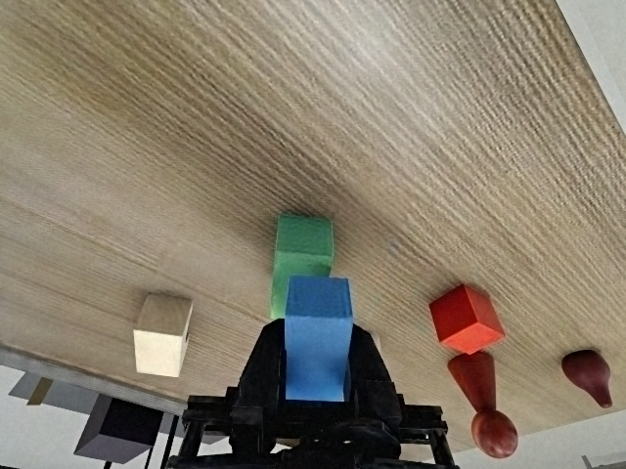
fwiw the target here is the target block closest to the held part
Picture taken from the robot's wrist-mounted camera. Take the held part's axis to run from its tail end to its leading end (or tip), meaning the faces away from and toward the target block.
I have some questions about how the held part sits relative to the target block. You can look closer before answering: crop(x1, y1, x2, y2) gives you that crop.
crop(170, 200, 410, 440)
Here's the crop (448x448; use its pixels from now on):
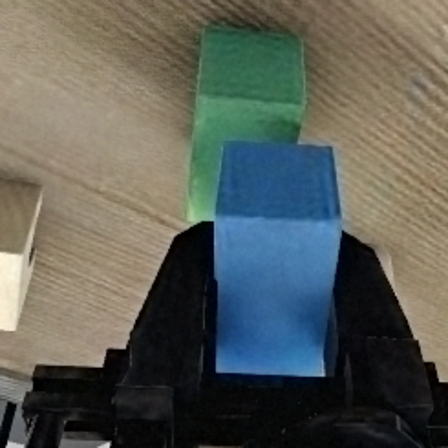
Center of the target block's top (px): (239, 170)
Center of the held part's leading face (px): (271, 228)
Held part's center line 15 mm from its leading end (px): (271, 269)
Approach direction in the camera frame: [0.00, -0.69, 0.73]
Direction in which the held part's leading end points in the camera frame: [0.01, -0.48, 0.88]
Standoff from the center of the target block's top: 16.4 mm
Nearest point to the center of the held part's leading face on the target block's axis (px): (238, 219)
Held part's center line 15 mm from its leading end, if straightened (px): (271, 278)
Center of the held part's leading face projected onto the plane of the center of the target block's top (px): (271, 179)
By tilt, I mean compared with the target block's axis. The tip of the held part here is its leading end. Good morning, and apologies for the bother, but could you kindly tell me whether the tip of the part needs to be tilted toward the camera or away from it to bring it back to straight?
Toward
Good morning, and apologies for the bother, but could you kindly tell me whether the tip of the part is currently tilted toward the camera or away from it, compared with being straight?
Away
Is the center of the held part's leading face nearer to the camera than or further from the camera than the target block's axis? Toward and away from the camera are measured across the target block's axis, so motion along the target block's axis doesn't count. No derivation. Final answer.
Further
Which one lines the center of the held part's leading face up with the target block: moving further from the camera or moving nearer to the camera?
Nearer
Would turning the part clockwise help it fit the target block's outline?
Yes.
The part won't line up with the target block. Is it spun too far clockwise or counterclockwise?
It's spun 5° too far counterclockwise.
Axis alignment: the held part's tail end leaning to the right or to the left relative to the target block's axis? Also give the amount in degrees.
1° left
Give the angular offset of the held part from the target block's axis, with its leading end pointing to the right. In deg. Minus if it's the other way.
1
